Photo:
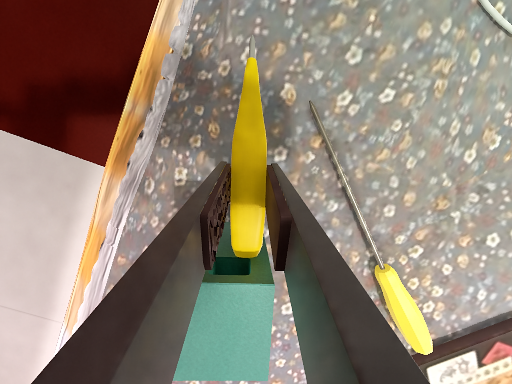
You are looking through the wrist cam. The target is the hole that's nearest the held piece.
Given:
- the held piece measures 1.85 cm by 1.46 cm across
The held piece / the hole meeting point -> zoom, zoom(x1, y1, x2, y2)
zoom(160, 110, 350, 300)
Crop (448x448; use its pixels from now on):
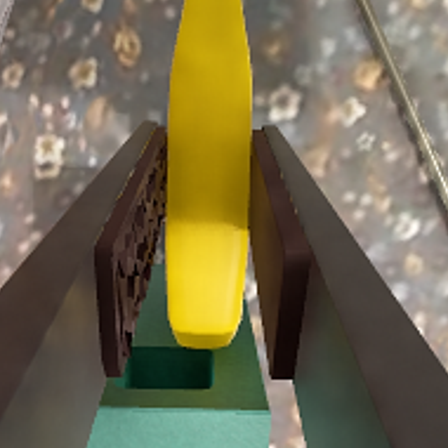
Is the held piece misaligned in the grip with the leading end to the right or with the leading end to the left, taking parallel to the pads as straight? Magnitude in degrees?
0 deg
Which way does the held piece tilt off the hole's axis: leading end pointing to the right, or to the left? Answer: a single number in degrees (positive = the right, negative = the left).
1
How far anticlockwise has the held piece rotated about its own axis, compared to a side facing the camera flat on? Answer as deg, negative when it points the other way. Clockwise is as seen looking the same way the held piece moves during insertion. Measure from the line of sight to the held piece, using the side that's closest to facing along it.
1
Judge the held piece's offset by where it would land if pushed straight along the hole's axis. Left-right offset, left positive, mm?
-8.1 mm
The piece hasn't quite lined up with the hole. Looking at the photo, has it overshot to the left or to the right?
It has overshot to the right.
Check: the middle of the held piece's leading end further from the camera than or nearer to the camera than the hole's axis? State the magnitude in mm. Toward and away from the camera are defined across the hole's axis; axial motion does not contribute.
further, 8.5 mm
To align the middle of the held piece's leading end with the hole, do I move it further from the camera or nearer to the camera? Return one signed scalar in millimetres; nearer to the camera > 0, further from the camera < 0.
8.5
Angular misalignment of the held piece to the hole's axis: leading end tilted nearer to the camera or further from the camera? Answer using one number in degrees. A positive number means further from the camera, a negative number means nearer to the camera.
-2
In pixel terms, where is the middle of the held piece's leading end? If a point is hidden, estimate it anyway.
[204, 338]
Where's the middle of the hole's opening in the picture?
[167, 366]
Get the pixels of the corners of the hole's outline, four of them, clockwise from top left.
[127, 345], [213, 348], [214, 390], [110, 388]
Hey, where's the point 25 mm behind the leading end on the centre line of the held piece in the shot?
[206, 235]
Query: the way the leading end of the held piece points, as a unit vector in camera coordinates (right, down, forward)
[-0.03, 0.99, 0.12]
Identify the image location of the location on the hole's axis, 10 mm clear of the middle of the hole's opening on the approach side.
[168, 323]
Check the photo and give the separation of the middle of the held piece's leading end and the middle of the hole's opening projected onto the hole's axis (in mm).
2.2 mm
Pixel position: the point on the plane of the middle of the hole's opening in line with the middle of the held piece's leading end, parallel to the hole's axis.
[203, 346]
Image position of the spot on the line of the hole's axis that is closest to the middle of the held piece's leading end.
[167, 356]
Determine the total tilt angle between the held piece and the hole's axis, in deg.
2 deg
